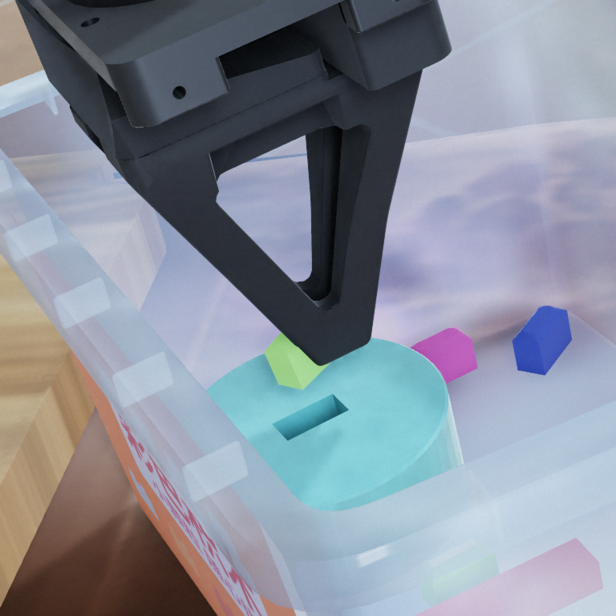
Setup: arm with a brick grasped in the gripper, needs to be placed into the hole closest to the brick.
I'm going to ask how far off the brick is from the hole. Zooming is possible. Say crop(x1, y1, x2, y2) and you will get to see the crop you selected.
crop(190, 320, 400, 530)
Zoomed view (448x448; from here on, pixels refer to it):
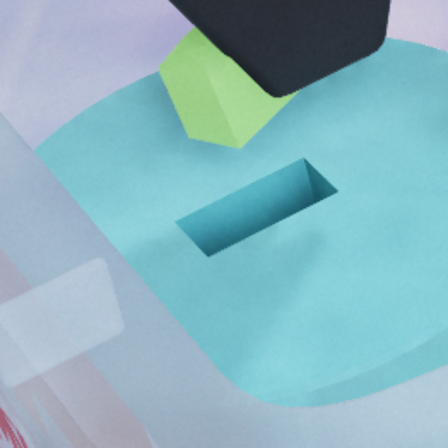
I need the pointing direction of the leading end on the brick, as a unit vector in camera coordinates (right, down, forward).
[0.34, 0.80, 0.49]
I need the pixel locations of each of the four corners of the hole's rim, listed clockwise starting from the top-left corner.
(174,221), (303,157), (339,191), (208,257)
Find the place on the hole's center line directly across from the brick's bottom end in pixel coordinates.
(230,112)
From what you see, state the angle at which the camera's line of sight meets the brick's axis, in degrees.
59 deg
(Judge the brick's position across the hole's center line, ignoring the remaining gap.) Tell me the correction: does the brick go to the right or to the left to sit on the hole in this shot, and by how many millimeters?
To the left, 3.6 millimeters
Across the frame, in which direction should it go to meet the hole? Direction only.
left
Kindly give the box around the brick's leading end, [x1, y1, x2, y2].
[188, 50, 330, 148]
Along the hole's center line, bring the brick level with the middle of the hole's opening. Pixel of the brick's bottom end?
(285,192)
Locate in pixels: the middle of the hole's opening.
(256,206)
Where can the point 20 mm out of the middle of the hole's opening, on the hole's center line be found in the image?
(216,62)
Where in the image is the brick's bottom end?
(260,98)
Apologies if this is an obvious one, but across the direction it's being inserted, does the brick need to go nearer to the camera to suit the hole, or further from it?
nearer
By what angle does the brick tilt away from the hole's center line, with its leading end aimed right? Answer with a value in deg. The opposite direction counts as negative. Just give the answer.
+7
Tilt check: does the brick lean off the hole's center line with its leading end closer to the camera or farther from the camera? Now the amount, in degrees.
Closer, 3 deg
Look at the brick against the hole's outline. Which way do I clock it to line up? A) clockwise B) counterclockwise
A
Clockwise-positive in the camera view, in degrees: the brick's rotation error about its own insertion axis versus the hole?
-22°
